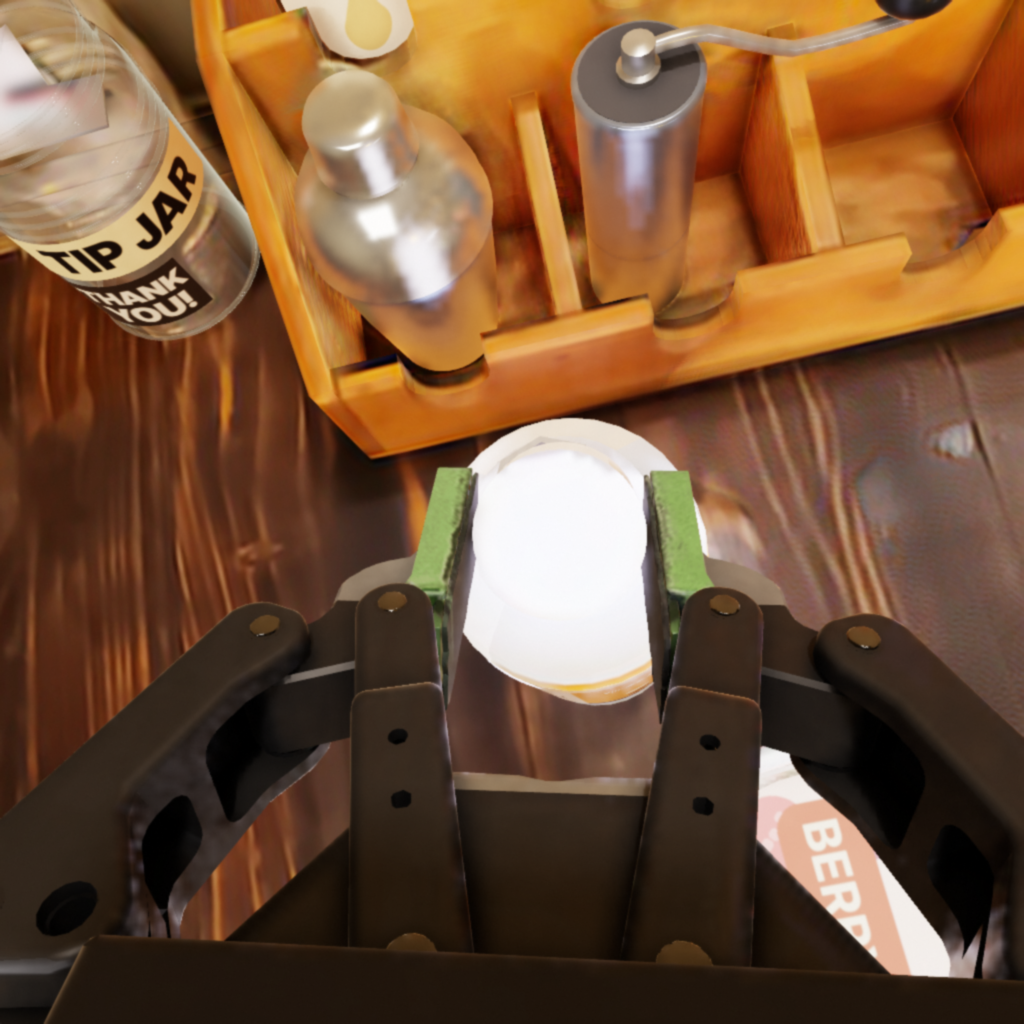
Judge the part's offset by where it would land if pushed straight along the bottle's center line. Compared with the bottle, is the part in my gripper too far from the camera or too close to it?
It's too close to the camera.
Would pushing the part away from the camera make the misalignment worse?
No
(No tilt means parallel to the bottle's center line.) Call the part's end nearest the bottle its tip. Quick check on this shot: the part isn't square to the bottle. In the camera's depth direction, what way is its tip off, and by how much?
Away from the camera, 24°
